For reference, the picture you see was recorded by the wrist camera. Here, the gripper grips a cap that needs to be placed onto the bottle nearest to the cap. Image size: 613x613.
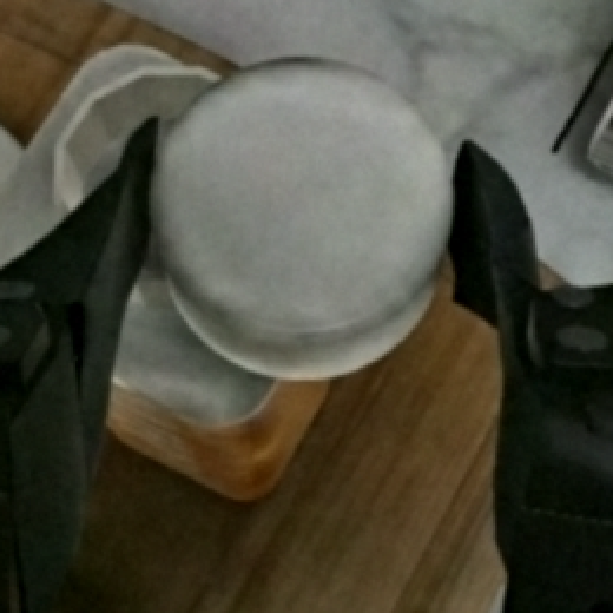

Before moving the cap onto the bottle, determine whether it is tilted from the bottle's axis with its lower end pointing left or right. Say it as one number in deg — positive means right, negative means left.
1

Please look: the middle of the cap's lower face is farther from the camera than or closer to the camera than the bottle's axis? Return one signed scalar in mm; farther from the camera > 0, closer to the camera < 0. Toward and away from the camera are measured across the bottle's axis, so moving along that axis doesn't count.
-16

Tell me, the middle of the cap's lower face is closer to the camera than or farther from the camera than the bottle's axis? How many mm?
16 mm closer

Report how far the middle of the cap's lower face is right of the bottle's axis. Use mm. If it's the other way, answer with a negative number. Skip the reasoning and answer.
19

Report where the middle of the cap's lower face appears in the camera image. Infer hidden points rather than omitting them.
(303, 243)

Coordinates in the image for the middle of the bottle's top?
(169, 170)

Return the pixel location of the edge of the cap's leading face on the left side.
(163, 260)

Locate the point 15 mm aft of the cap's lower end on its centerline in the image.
(303, 209)

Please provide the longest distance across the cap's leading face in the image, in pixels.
277

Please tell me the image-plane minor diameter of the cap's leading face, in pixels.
264

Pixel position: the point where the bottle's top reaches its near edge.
(180, 282)

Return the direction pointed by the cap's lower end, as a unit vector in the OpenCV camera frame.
[-0.03, 0.31, 0.95]

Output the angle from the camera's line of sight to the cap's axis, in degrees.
19

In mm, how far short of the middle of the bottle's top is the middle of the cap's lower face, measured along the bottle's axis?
4 mm

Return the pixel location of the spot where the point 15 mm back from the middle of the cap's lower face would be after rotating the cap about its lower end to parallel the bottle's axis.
(305, 210)

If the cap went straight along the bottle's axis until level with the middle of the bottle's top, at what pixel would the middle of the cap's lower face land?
(303, 251)

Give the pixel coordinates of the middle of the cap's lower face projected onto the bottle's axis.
(167, 160)
